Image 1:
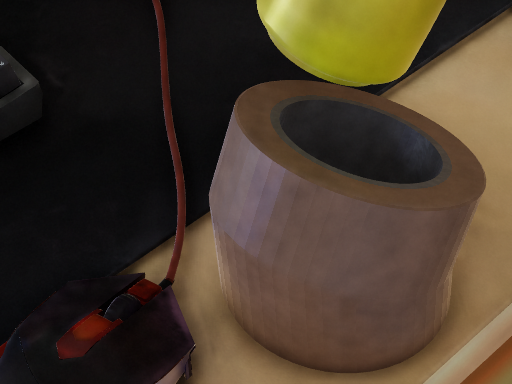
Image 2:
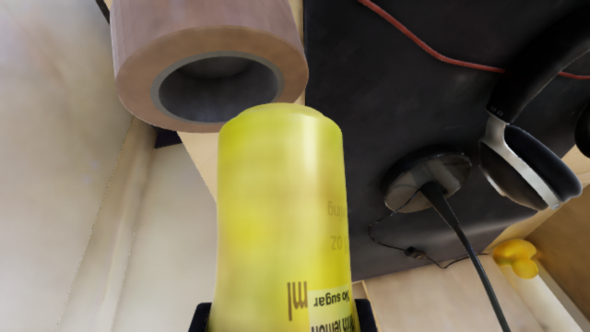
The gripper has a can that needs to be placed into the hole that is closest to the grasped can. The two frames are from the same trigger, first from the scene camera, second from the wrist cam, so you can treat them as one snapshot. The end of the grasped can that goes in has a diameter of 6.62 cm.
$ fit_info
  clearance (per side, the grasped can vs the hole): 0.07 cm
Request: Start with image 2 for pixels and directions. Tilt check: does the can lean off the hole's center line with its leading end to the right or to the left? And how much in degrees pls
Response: right, 12.8°
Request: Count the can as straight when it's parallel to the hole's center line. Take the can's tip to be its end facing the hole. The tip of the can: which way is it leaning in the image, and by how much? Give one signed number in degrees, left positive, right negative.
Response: -12.8°
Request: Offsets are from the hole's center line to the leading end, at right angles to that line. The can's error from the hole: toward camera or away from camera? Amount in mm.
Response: Toward camera, 5 mm.
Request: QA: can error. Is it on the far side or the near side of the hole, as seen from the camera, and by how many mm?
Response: Near side, 5 mm
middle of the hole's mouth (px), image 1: (361, 139)
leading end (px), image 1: (323, 46)
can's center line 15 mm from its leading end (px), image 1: (340, 16)
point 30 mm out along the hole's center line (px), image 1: (384, 71)
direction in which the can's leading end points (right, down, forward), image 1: [-0.40, 0.72, 0.57]
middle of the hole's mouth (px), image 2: (222, 95)
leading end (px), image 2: (281, 124)
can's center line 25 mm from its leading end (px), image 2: (281, 168)
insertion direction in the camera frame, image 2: [-0.24, -0.94, 0.24]
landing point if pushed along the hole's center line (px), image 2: (270, 82)
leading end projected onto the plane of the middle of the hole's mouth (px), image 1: (304, 107)
